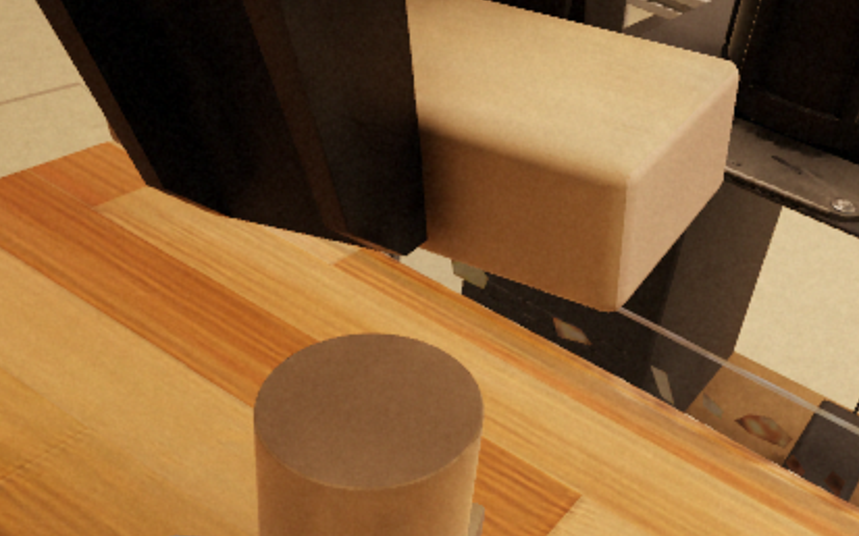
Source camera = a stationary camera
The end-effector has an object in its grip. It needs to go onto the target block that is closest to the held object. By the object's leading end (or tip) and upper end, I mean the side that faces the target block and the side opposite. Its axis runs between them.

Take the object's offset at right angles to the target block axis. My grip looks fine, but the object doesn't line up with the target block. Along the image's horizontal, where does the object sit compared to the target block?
To the right of it.
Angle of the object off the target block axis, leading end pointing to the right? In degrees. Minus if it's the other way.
7
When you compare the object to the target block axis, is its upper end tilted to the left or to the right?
left
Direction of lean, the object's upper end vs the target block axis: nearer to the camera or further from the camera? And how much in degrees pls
1° further
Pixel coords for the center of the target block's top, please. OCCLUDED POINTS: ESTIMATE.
(373, 402)
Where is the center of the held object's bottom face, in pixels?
(422, 168)
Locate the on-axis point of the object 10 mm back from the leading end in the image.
(418, 85)
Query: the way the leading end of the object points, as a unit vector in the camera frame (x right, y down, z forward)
[-0.09, 0.82, 0.56]
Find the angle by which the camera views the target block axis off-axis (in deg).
46
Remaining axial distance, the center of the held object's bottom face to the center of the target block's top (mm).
36.5 mm
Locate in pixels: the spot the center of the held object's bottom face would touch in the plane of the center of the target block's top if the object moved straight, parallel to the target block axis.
(402, 406)
